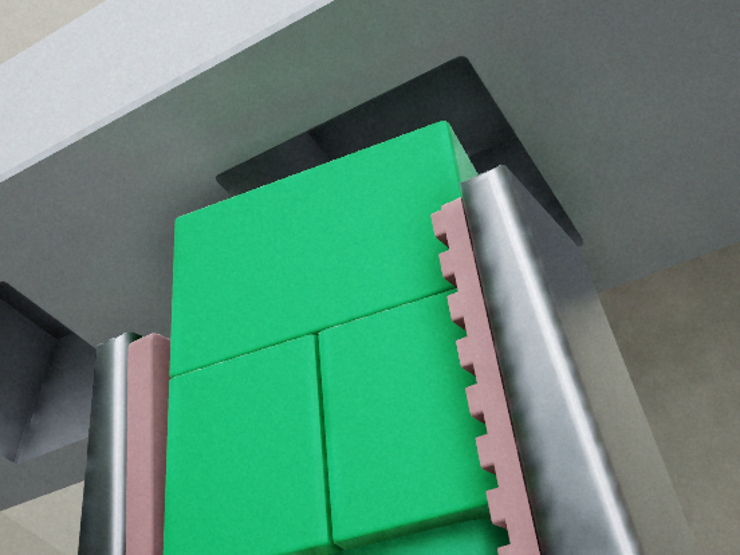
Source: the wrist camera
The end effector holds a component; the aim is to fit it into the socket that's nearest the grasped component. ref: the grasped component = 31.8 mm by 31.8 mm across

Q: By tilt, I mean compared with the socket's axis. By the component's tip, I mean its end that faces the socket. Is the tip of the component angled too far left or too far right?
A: Too far left
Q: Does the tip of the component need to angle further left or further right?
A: Further right
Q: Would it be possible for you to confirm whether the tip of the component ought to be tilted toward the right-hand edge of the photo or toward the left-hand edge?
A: It ought to be tilted toward the right-hand edge.
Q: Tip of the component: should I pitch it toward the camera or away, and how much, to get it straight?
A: Away, 10°
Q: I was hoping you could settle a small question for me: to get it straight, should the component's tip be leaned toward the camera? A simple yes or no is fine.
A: No
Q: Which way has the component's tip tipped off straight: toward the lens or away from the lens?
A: Toward the lens, by 10°.
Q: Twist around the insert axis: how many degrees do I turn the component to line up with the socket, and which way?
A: 7°, counterclockwise
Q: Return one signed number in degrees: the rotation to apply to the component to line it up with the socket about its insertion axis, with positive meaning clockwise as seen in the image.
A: -7
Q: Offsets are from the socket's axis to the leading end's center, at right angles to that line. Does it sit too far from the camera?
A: Yes.
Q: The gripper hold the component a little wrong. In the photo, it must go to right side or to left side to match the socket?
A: Right side
